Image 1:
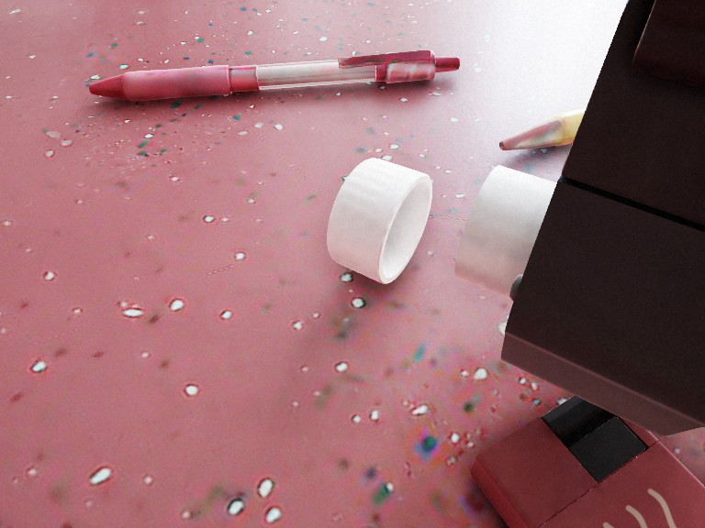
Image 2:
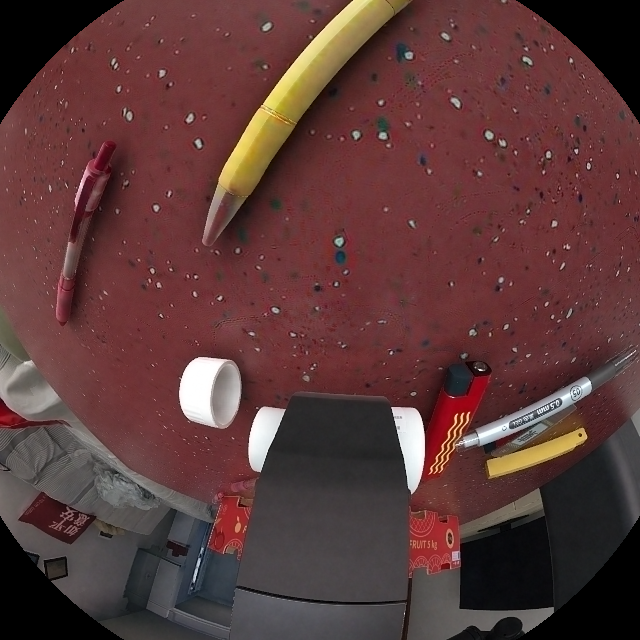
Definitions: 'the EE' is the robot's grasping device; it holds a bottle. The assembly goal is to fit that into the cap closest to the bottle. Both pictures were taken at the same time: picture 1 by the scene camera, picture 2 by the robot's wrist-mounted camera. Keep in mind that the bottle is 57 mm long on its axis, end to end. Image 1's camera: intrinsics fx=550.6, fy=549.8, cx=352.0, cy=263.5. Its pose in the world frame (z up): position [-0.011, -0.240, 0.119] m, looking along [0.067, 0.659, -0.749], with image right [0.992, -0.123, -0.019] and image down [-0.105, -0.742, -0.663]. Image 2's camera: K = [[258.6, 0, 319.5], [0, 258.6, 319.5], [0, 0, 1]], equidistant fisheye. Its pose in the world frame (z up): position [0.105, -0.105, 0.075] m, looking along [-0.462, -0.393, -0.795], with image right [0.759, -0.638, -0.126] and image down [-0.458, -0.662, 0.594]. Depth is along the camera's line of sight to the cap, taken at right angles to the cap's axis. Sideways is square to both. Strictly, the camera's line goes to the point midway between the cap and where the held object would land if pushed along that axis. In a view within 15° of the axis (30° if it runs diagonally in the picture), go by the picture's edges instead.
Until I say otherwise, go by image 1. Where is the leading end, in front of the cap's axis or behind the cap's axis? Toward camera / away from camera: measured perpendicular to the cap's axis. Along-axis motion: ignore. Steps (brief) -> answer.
Image 1: leading end at (479,222), cap at (406,230)
Image 2: leading end at (261,439), cap at (227,394)
Let g be the gap along the axis, d the offset away from image 1's camera, and s the offset downward in image 1
s ≈ -7.8 mm
In image 1 it looks 14.0 mm out along the axis: 0.96 g + 0.29 d + 0.01 s = 14.0
In image 2 it looks 15.5 mm across the axis (down is positive): -0.98 d - 0.18 s = 15.5
Solving: g = 19.0 mm, d = -14.4 mm
=> in front
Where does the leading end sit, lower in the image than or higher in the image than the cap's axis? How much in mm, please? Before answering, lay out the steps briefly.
Leading end at (479,222), cap at (406,230)
Gap along the axis ≈ 19.1 mm
Pushed straight in, it lands at (402,194)
Its miss has a component of 32.0 px toward the top of the picture
Scale that way ≈ 4.1 px/mm
Offset = 32.0 / 4.1 = 7.8 mm
=> higher, 7.8 mm
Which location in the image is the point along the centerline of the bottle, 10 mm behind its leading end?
(523,238)
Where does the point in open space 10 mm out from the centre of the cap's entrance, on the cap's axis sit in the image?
(442,244)
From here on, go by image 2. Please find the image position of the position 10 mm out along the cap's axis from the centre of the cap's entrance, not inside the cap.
(248,398)
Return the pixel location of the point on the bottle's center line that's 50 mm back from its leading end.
(394,451)
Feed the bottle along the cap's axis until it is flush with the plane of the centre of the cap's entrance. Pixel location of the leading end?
(217,430)
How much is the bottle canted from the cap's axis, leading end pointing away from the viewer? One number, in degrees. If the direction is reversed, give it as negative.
1
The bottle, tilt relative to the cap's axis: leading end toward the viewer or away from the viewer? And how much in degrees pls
away, 1°
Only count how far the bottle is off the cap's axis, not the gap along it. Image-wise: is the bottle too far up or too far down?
Too far down
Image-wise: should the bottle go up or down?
Up
